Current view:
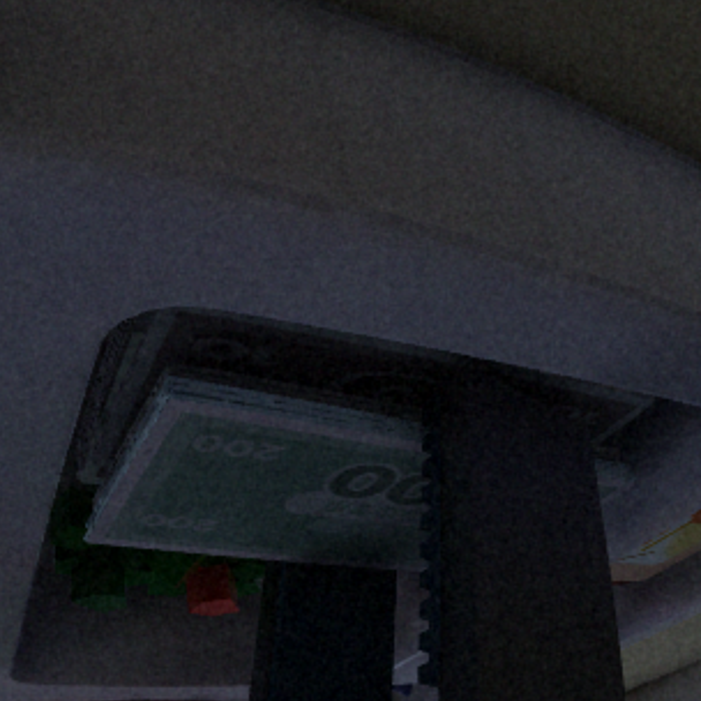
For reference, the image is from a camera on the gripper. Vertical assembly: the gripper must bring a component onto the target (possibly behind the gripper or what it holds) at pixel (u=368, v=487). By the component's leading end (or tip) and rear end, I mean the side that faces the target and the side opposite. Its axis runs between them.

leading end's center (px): (372, 493)
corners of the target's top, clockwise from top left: (168, 374), (625, 458), (484, 551), (89, 517)
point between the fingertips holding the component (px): (412, 492)
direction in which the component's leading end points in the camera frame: [-0.16, -0.88, 0.46]
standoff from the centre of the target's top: 2.9 mm
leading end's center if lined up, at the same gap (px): (371, 503)
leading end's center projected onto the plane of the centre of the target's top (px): (369, 477)

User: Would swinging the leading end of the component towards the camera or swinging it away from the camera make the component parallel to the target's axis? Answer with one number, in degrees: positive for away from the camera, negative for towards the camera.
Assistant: -1

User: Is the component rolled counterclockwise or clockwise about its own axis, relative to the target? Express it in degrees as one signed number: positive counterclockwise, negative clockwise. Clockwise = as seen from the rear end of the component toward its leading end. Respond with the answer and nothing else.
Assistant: -1

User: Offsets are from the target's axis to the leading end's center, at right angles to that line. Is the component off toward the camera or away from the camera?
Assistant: toward the camera
